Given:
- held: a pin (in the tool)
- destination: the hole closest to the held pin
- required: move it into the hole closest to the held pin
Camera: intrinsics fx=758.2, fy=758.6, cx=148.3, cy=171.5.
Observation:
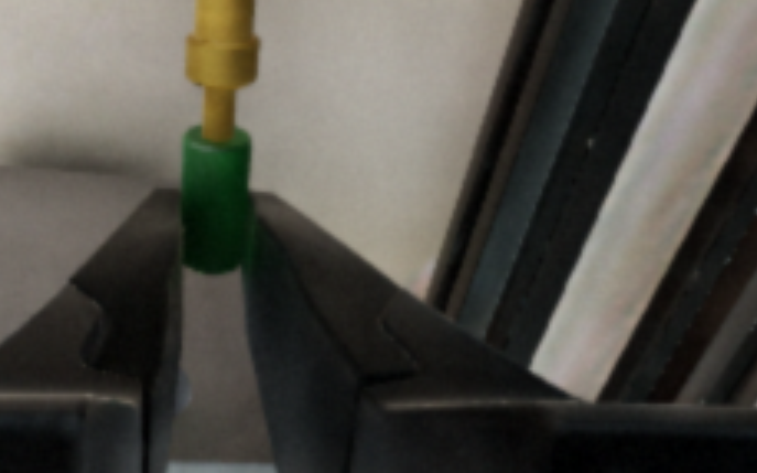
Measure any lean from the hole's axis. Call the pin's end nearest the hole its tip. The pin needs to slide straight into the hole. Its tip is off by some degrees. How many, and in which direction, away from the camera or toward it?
5 degrees, toward the camera.

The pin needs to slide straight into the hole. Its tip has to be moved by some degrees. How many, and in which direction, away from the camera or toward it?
5 degrees, away from the camera.

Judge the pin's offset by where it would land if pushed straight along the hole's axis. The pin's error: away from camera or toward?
Away from the camera.

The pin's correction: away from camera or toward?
Toward the camera.

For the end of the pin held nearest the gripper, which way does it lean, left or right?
left

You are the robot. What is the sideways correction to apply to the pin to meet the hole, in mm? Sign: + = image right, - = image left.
-4.3 mm

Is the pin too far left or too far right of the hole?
right
